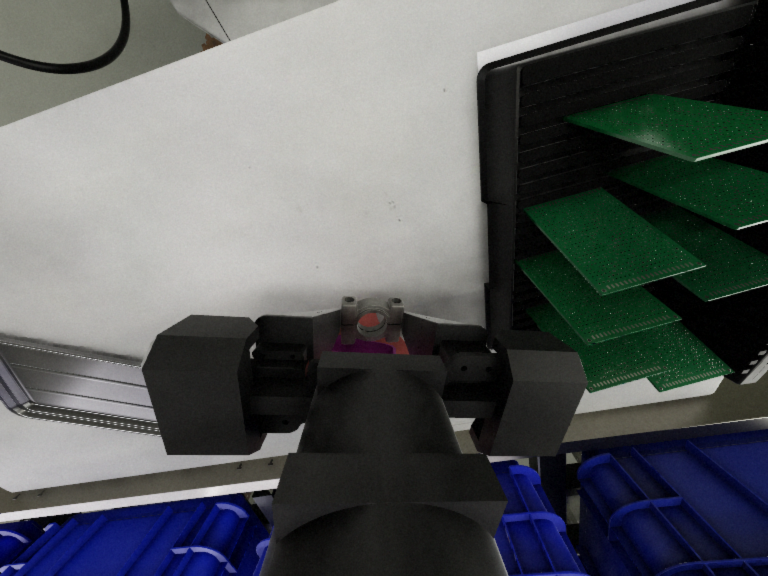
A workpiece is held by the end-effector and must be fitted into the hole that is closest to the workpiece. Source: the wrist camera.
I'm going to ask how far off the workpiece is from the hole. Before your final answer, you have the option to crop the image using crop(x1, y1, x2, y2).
crop(300, 240, 440, 380)
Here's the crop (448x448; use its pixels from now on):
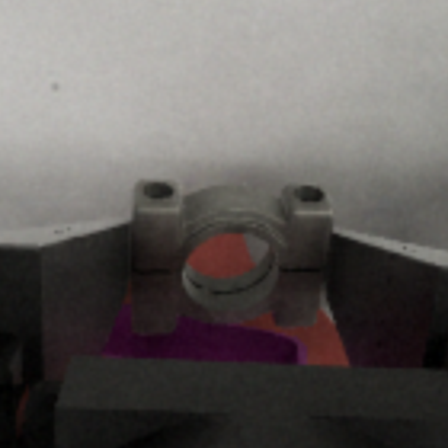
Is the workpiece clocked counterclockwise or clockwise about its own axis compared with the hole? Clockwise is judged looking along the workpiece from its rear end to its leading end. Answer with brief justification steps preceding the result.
Across its leading end, its midline runs from (130, 320) to (309, 315)
Matched to the hole, that would run from (131, 312) to (311, 323)
So it's rolled about 8° counterclockwise
Answer: counterclockwise
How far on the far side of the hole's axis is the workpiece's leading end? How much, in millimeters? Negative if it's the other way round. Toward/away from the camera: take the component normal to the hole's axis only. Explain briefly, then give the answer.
Leading end at (222, 318), hole at (201, 344)
Gap along the axis ≈ 5.3 mm
Pushed straight in, it lands at (217, 332)
Its miss has a component of 15.6 px away from the camera
Scale that way ≈ 2.61 px/mm
Offset = 15.6 / 2.61 = 6.0 mm
Answer: 6.0
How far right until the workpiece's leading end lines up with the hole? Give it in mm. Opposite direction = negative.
-3.2
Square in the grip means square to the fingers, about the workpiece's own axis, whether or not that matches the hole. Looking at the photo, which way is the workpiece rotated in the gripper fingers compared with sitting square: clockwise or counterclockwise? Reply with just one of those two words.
counterclockwise
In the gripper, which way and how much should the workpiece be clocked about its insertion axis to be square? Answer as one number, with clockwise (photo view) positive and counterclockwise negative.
7°
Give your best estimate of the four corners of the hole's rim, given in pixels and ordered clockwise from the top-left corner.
(107, 302), (296, 337), (300, 388), (94, 352)
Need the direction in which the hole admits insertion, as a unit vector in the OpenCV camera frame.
[-0.26, 0.85, 0.46]
